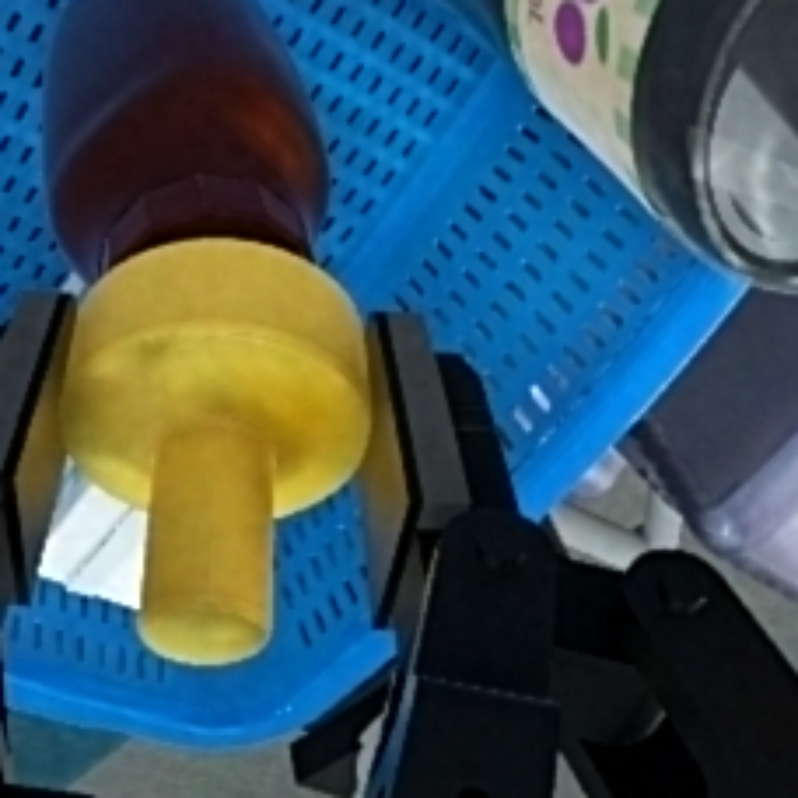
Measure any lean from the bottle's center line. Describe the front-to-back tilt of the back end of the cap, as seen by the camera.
Leaning away from the camera
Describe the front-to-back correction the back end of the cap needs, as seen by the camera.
Leaning toward the camera
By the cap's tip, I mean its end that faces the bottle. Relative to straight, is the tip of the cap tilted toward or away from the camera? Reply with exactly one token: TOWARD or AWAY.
TOWARD
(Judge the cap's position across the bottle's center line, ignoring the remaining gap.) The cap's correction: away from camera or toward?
Away from the camera.
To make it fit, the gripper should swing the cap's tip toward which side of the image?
Left
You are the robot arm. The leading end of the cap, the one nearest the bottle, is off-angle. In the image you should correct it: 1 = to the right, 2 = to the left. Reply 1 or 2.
2
